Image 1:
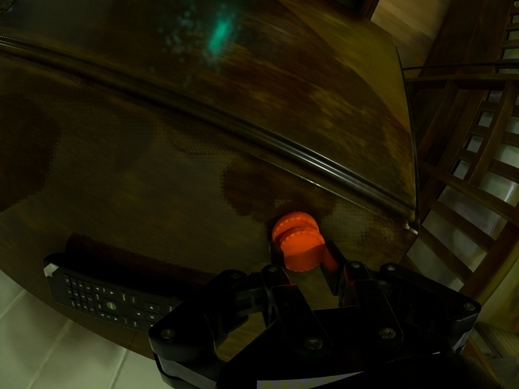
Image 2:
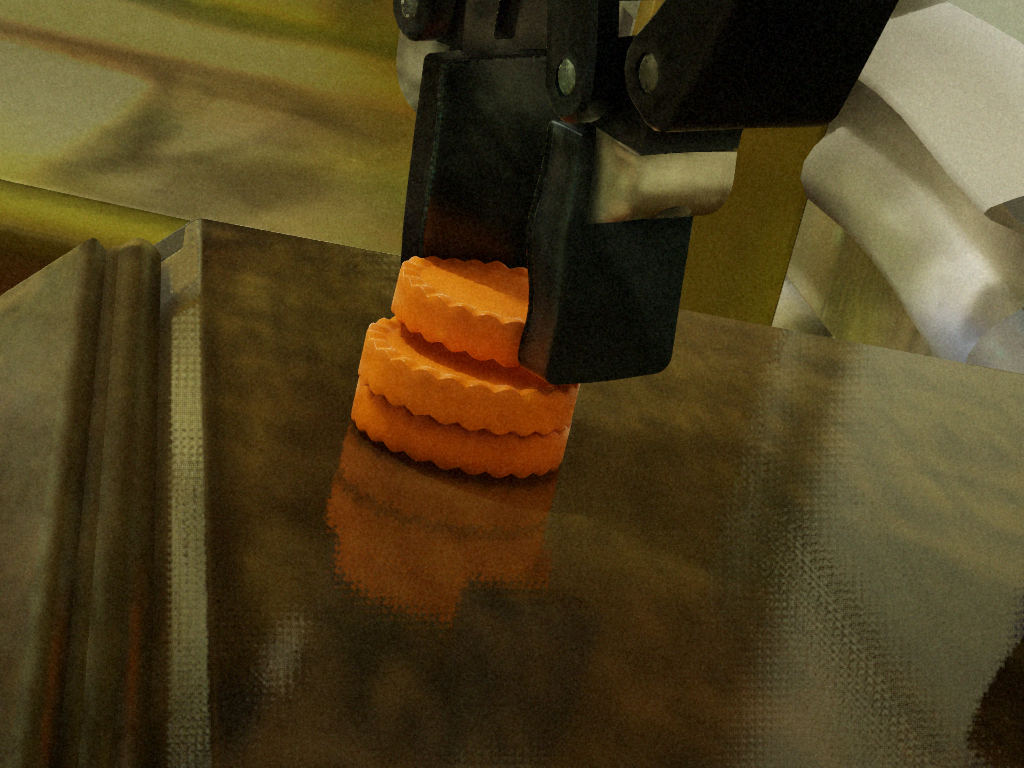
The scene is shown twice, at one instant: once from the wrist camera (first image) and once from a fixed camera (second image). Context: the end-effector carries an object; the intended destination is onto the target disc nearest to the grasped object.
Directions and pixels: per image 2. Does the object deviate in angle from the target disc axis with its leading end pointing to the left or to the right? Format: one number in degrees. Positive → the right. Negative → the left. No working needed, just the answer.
-1
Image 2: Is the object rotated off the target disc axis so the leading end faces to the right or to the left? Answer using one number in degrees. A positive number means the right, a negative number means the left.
-1
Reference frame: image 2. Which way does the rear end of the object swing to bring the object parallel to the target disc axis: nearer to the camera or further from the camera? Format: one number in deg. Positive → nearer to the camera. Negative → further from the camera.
0
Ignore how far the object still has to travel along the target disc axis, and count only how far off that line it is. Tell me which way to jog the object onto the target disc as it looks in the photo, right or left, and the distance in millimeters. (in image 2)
Left, 2.4 millimeters
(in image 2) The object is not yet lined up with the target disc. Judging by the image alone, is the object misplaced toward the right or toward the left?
Toward the right
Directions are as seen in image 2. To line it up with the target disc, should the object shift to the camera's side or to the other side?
the camera's side
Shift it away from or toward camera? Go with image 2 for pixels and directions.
Toward
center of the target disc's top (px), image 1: [296, 239]
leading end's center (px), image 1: [301, 247]
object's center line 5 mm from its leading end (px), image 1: [302, 251]
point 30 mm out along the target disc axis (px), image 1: [303, 264]
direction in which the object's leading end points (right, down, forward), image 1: [0.00, -0.35, 0.94]
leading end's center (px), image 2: [496, 334]
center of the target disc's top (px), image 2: [475, 351]
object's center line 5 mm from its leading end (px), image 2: [504, 302]
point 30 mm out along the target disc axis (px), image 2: [521, 152]
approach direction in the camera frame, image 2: [-0.22, 0.93, 0.28]
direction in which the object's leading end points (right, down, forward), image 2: [-0.24, 0.93, 0.28]
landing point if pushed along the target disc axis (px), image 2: [493, 344]
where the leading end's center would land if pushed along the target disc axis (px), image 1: [300, 245]
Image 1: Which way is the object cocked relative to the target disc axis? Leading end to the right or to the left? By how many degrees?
1° right
